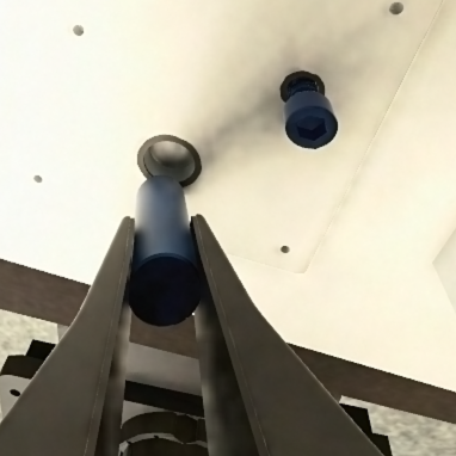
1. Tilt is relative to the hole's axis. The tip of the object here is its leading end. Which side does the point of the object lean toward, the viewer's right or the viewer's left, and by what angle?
The viewer's left, 7°
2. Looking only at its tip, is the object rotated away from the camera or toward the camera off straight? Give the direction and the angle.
Away from the camera, 24°
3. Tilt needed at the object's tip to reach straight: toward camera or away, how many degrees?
Toward, 24°
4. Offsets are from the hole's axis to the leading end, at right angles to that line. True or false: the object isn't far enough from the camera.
False
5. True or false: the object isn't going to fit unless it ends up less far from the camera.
True
